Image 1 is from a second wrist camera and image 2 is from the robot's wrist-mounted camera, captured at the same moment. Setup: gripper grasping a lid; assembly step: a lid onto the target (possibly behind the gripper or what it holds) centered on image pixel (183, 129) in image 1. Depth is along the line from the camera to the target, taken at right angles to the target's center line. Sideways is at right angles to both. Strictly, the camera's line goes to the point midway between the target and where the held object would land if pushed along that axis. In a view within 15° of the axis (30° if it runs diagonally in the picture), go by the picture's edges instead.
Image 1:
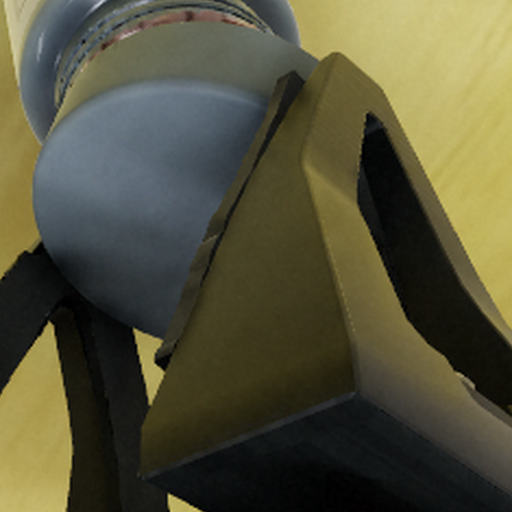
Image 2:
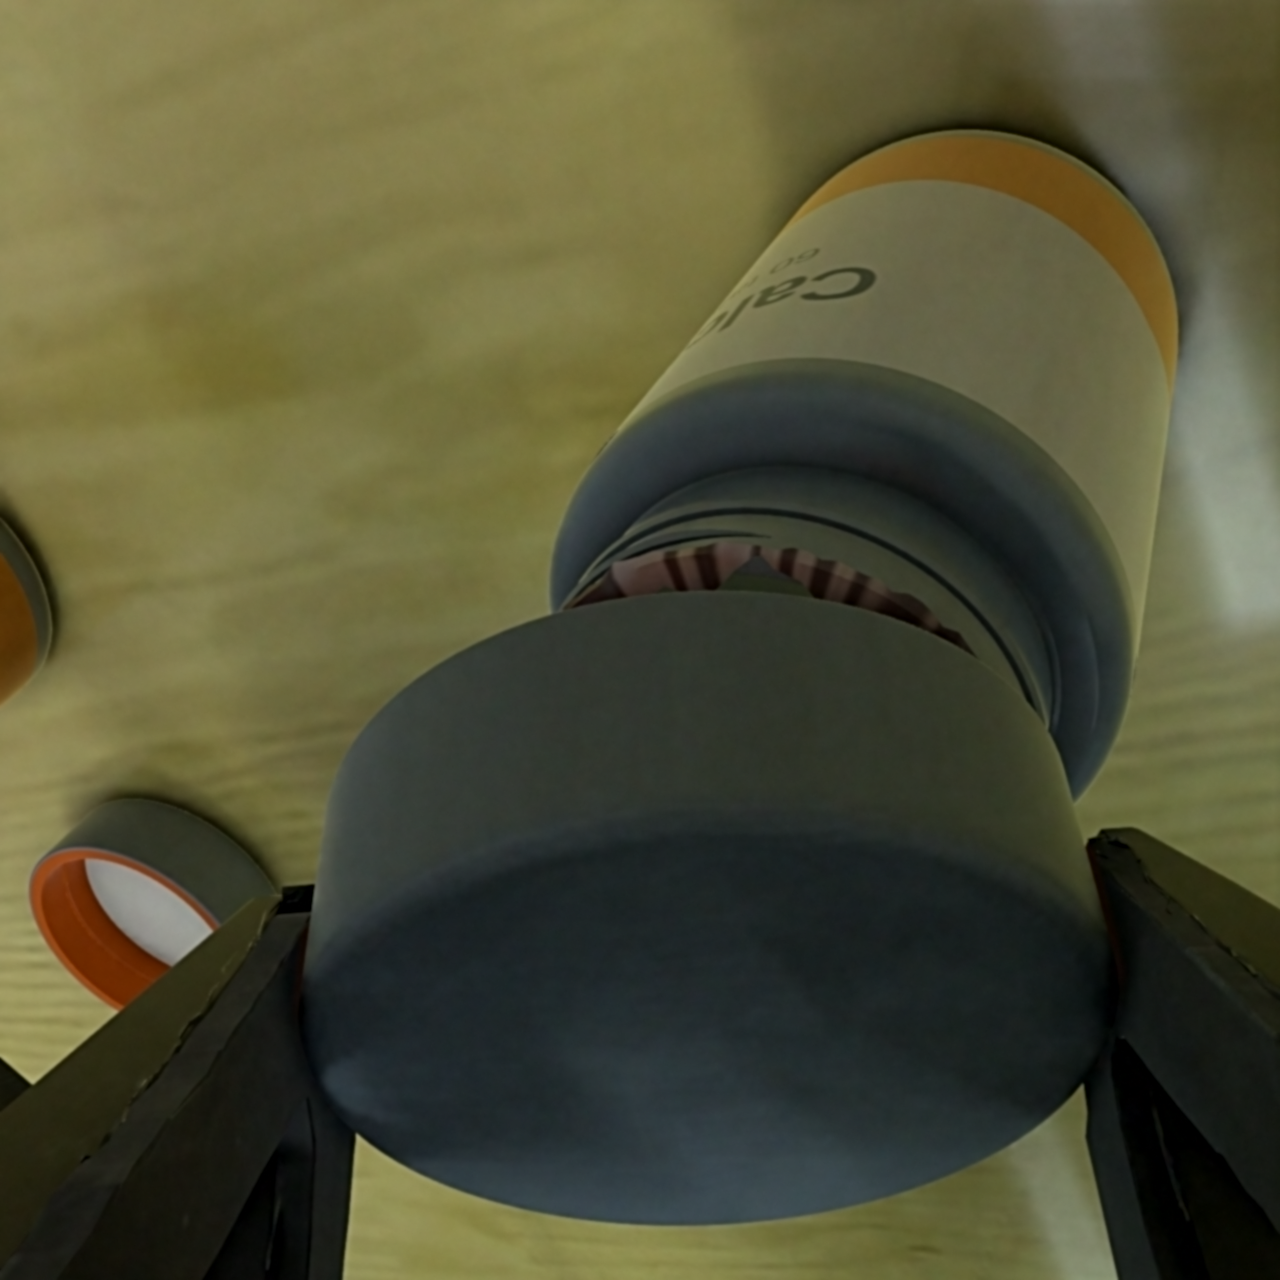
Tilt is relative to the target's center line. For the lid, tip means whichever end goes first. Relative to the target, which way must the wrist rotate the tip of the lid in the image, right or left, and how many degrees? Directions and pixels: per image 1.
Left, 24 degrees
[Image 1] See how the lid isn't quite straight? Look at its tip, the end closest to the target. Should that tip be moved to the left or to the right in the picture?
Left
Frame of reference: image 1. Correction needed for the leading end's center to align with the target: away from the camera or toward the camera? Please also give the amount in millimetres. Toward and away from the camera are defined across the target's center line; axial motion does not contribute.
Toward, 1.2 mm
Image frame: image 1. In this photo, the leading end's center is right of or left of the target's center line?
Right
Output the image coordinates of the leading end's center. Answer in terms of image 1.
(215, 164)
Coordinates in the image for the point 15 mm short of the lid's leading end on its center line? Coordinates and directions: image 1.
(197, 226)
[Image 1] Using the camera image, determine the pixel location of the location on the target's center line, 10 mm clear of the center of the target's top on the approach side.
(196, 161)
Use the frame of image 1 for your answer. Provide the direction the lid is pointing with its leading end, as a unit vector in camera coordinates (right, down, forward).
[0.23, -0.63, 0.74]
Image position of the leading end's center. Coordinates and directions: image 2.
(695, 851)
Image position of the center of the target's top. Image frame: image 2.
(765, 781)
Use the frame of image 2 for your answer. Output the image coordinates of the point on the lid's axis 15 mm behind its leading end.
(707, 1048)
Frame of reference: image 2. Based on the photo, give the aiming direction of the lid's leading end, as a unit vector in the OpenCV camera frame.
[-0.02, -0.71, 0.70]
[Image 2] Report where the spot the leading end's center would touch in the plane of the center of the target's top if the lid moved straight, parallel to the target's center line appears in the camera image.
(741, 755)
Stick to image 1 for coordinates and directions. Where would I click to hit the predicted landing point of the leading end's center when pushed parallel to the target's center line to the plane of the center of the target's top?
(200, 128)
